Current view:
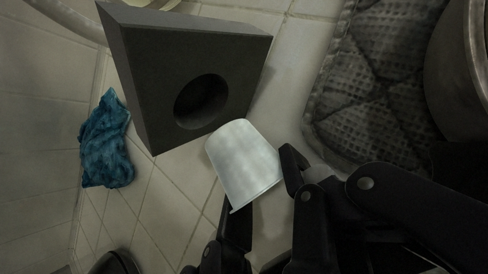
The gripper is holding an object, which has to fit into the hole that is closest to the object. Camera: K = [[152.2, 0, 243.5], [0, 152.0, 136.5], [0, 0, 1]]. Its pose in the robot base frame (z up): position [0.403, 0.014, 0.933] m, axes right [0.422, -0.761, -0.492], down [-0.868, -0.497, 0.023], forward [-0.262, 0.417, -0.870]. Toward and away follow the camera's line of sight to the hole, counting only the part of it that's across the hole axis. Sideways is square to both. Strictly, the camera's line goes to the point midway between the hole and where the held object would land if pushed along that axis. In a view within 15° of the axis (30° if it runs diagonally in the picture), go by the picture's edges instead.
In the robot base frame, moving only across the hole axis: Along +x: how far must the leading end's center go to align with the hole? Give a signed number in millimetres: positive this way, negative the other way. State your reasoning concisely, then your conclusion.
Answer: Move down in the image ≈ -4.1 mm, along [-0.90, 0.15, 0.40]
Move farther from the camera ≈ -18.9 mm, along [-0.39, 0.07, -0.92]
x: -4.1 × -0.9 + -18.9 × -0.39 = 11.1 mm
So: 11.1
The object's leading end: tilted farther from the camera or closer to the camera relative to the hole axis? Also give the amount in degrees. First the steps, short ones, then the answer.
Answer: If it were straight, the object would be seen about 63° from end-on
It's seen about 68° from end-on
Its back end leans 68 - 63 = 5° farther from the camera, so its leading end points closer to the camera
So: 5 degrees closer
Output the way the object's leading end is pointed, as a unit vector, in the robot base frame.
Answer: [0.37, 0.93, 0.00]
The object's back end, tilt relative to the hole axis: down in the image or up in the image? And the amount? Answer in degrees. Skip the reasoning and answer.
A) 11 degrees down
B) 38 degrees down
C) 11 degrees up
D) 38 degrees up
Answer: A
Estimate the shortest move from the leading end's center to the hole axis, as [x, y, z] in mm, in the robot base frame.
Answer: [11.1, -1.8, 15.7]
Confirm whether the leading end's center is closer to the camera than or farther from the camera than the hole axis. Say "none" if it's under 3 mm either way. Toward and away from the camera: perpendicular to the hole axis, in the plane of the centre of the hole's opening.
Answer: farther
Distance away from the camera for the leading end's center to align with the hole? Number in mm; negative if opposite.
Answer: -18.9
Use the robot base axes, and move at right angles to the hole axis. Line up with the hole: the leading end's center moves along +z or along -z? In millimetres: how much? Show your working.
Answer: Move down in the image ≈ -4.1 mm, along [-0.90, 0.15, 0.40]
Move farther from the camera ≈ -18.9 mm, along [-0.39, 0.07, -0.92]
z: -4.1 × 0.4 + -18.9 × -0.92 = 15.7 mm
So: 15.7 mm +z
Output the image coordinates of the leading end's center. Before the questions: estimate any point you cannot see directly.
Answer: (226, 134)
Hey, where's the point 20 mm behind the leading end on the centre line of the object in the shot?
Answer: (242, 157)
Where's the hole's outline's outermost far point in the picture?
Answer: (216, 117)
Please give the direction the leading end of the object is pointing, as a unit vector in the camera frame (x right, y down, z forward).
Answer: [-0.55, -0.78, 0.30]
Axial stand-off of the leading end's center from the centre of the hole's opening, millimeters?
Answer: 17.4 mm
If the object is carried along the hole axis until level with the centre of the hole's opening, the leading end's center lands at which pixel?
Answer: (212, 120)
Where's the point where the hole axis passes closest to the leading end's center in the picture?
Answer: (220, 120)
